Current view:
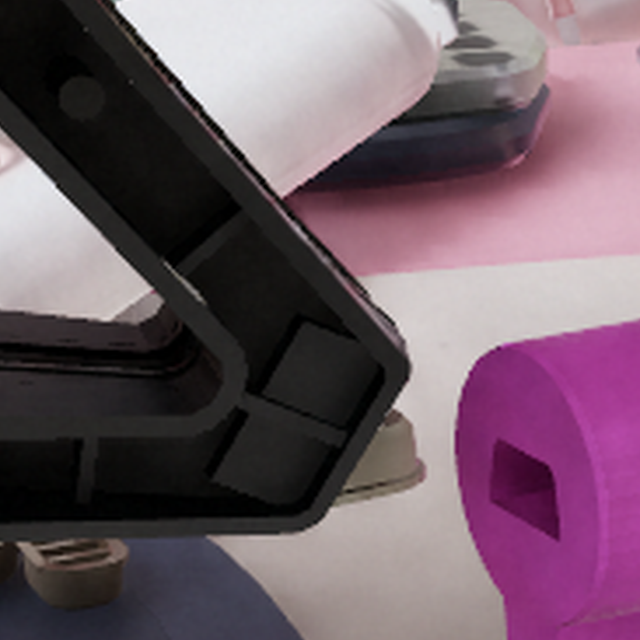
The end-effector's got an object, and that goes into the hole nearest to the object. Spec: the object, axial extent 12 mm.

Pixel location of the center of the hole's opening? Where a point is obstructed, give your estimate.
[523, 486]
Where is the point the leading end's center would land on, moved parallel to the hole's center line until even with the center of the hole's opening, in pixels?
[494, 418]
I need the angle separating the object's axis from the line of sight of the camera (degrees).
64.8
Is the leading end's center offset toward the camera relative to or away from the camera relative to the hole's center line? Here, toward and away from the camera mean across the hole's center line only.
away
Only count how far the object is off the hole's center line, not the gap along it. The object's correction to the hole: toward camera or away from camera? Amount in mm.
Toward camera, 2.1 mm.
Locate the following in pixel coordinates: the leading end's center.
[412, 434]
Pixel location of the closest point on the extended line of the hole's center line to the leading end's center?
[440, 503]
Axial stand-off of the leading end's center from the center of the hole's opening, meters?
0.0062 m
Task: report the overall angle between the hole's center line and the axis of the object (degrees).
1.6
